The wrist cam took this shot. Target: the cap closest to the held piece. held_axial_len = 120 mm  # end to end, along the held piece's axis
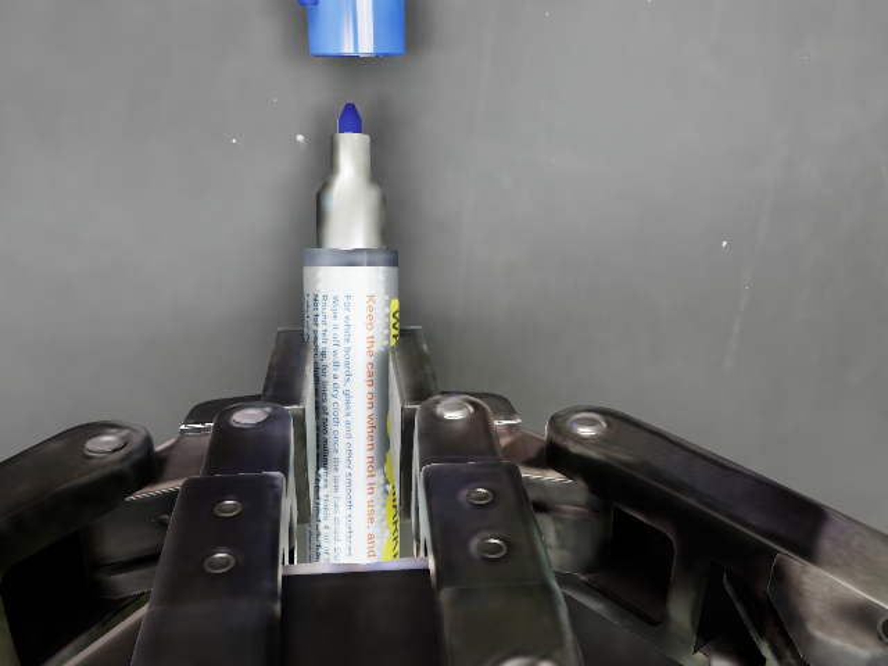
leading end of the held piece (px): (350, 102)
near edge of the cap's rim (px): (357, 54)
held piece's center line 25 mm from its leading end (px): (351, 236)
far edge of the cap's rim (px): (357, 56)
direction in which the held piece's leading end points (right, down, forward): [0.00, -1.00, -0.07]
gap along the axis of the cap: 8.2 mm
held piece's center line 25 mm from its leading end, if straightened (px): (355, 234)
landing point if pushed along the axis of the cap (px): (348, 55)
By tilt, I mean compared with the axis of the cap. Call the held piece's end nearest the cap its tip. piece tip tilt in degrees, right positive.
2
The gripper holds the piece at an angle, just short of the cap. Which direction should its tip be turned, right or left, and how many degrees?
Left, 2 degrees
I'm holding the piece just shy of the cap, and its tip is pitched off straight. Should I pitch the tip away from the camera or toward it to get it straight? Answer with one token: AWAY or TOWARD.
TOWARD
